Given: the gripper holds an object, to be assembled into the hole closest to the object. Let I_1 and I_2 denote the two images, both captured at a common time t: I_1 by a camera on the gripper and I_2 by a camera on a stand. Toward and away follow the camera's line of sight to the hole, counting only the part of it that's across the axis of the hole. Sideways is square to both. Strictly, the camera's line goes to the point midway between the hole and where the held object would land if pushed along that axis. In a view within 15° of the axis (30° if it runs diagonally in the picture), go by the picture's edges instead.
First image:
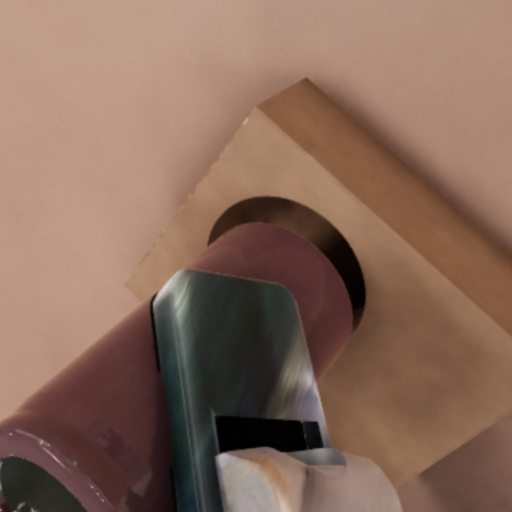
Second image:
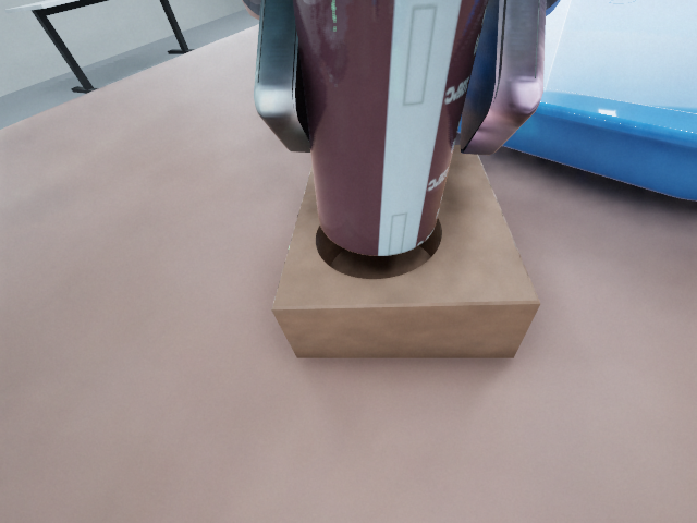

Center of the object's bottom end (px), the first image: (279, 292)
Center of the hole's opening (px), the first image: (281, 277)
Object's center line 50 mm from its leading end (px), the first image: (104, 476)
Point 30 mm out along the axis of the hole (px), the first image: (202, 359)
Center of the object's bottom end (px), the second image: (376, 216)
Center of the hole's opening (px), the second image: (377, 231)
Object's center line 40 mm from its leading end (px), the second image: (386, 31)
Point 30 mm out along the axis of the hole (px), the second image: (366, 117)
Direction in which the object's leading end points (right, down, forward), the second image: [0.02, 0.68, 0.74]
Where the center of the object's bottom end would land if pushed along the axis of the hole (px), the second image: (377, 226)
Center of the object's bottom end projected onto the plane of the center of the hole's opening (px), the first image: (287, 284)

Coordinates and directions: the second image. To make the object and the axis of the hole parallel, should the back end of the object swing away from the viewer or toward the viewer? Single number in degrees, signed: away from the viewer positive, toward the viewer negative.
1

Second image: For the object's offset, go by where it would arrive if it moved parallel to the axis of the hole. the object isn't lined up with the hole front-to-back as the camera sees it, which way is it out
back, away from the camera

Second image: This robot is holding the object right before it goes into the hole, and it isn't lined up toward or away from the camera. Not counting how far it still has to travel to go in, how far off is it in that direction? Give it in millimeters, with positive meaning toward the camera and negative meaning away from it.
-1.7 mm

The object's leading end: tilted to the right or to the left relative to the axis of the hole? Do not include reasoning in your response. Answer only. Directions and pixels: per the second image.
Left

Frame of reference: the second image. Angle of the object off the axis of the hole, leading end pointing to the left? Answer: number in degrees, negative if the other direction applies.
6
